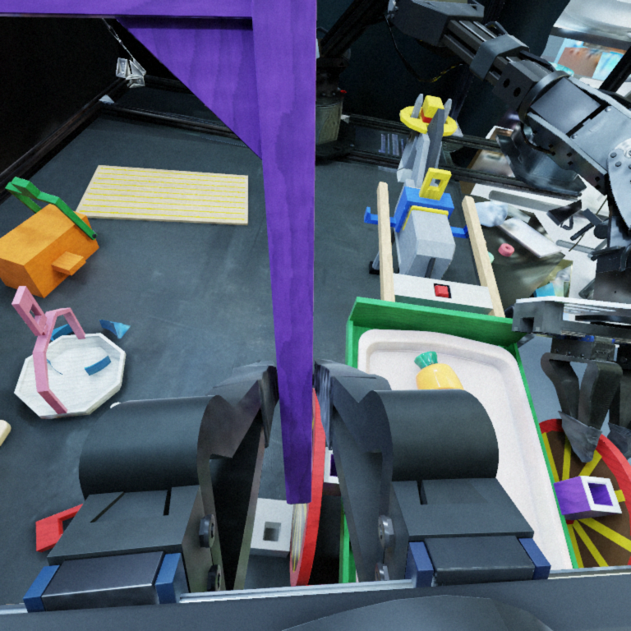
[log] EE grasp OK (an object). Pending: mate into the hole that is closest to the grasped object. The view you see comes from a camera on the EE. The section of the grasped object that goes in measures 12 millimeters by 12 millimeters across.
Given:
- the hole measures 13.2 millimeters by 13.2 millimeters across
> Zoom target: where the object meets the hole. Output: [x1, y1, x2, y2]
[200, 440, 360, 600]
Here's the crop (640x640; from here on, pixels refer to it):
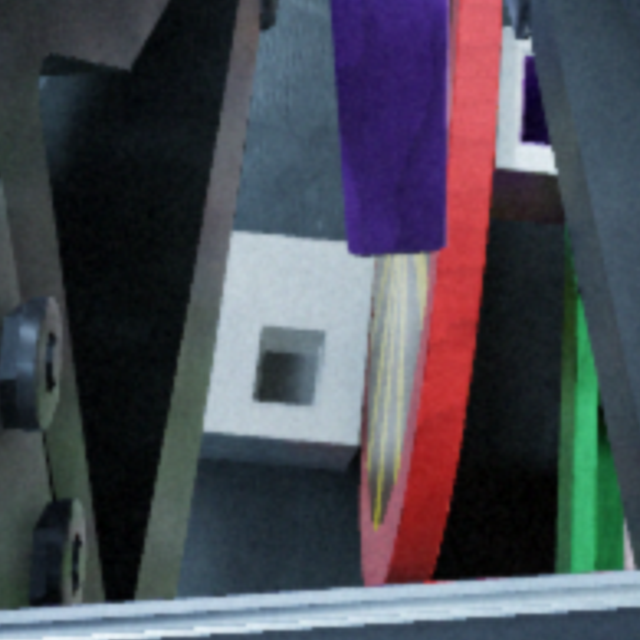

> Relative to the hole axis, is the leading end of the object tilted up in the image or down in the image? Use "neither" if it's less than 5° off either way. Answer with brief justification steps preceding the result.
Leading end at (396, 219)
30 mm back along its center line: (392, 83)
If it were straight, that would be at (425, 148)
The difference has a component of 66.3 px up in the image
At about 9.32 px/mm, that's 66.3 / 9.32 = 7.1 mm
Its upper end leans asin(7.1 / 30) = 14° that way, so its leading end points down in the image
Answer: down

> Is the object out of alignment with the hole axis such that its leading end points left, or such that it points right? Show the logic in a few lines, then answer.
Leading end at (396, 219)
30 mm back along its center line: (392, 83)
If it were straight, that would be at (425, 148)
The difference has a component of 33.4 px left
At about 8.9 px/mm, that's 33.4 / 8.9 = 3.8 mm
Its upper end leans asin(3.8 / 30) = 7° that way, so its leading end points right
Answer: right

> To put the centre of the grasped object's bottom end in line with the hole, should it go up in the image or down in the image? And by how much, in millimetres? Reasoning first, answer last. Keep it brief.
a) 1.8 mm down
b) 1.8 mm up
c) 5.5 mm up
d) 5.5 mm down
Leading end at (396, 219), hole at (290, 365)
Gap along the axis ≈ 136.2 mm
Pushed straight in, it lands at (322, 399)
Its miss has a component of 32.5 px down in the image
Scale that way ≈ 5.88 px/mm
Offset = 32.5 / 5.88 = 5.5 mm
Answer: c

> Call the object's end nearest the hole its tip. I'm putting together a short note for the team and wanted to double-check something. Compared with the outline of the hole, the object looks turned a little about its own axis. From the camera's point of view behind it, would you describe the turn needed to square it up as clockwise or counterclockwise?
Clockwise

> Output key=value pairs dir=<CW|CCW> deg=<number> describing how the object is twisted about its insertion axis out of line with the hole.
dir=CCW deg=6
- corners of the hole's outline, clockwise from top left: (261, 324), (327, 331), (319, 407), (251, 401)
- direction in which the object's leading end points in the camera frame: [-0.01, 0.80, 0.60]
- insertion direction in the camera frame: [-0.14, 0.63, 0.76]
